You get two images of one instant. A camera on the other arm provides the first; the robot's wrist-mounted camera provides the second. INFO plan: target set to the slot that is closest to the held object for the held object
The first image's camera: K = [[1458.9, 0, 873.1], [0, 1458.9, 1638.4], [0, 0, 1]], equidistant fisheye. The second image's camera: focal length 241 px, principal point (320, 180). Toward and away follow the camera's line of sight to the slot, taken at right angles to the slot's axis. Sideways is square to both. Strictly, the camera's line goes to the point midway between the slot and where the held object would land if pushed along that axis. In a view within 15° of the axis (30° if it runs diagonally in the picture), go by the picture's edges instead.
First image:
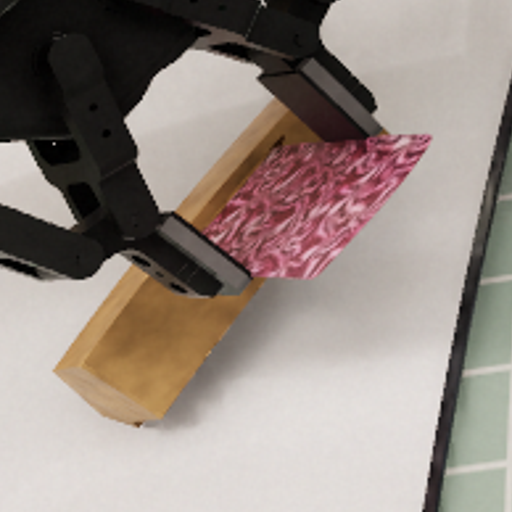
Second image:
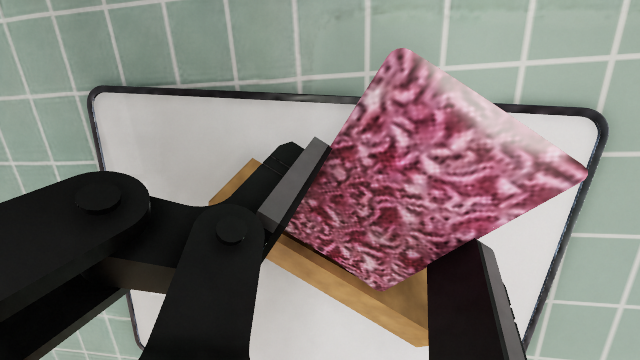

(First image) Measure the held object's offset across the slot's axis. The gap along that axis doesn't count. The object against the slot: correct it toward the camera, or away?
away
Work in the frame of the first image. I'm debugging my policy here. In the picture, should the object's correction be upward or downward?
Upward
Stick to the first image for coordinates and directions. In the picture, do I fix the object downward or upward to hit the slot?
Fix it upward in the picture.
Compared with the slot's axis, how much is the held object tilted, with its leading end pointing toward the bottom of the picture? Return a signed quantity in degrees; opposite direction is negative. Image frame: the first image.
-7
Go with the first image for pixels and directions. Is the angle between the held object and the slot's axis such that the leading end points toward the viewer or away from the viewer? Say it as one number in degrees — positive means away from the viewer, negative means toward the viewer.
-1
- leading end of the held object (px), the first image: (219, 210)
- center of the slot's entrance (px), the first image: (232, 201)
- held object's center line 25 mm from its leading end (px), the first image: (261, 208)
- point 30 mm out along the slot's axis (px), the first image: (280, 189)
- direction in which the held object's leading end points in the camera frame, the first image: [-0.77, -0.60, 0.22]
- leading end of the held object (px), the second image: (330, 259)
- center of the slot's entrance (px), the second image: (318, 250)
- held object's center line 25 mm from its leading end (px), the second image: (358, 233)
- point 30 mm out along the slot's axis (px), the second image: (344, 220)
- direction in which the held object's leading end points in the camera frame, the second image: [-0.42, 0.62, 0.66]
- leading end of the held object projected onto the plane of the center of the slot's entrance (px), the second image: (327, 261)
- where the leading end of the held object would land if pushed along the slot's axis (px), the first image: (214, 211)
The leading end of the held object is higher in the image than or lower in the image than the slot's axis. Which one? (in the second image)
lower
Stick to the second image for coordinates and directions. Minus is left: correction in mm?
-4.7 mm
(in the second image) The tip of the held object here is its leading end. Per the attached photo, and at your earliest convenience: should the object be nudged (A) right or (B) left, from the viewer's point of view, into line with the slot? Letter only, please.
B
